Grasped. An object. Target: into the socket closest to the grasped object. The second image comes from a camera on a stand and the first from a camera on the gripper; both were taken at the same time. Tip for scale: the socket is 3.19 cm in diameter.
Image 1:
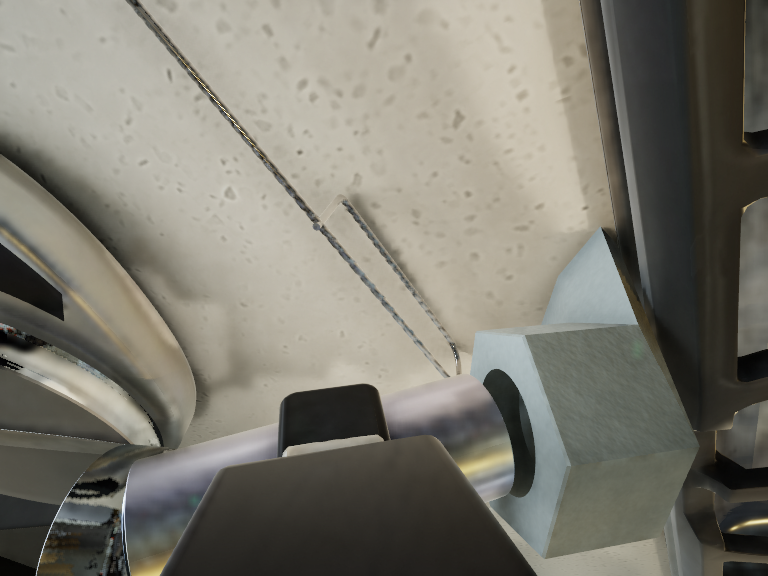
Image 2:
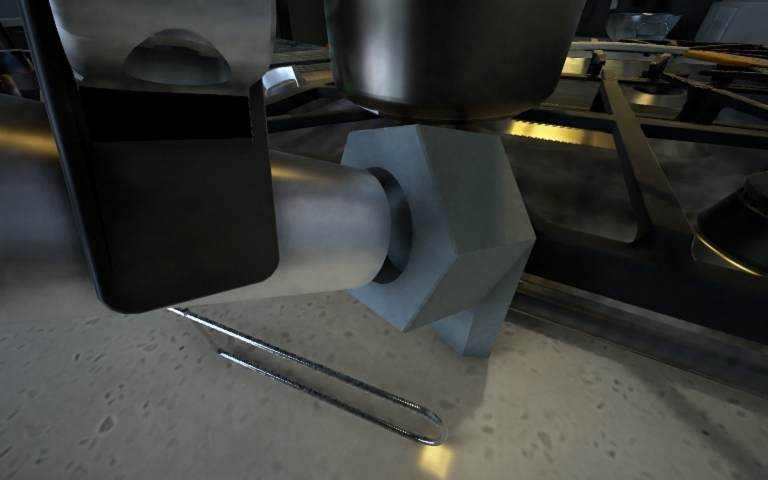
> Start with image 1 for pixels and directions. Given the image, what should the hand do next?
Swing the object's rear end 8 degrees up in the image and 4 degrees away from the camera, pivoting on its leading end. Then push it straight in.

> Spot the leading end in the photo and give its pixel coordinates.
(480, 433)

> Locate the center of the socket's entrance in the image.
(504, 430)

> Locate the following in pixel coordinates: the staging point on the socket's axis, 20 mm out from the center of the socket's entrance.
(430, 440)

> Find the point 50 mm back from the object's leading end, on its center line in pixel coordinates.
(284, 493)

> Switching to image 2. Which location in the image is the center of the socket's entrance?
(373, 226)

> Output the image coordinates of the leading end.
(351, 228)

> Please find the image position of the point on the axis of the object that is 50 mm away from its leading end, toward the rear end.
(82, 215)

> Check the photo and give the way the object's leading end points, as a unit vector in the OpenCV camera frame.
[0.76, 0.02, 0.65]

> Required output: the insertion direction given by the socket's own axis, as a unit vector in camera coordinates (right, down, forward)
[0.81, -0.12, 0.58]

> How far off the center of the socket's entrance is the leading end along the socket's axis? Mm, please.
6.7 mm

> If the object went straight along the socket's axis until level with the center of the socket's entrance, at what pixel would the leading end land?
(373, 226)

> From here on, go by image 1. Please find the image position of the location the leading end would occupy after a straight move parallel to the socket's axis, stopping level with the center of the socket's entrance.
(504, 429)

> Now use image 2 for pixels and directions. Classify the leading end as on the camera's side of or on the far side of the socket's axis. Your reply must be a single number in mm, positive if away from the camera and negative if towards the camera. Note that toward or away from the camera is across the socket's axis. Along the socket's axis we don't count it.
0.4

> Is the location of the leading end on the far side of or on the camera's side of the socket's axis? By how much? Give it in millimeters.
far side, 0.4 mm
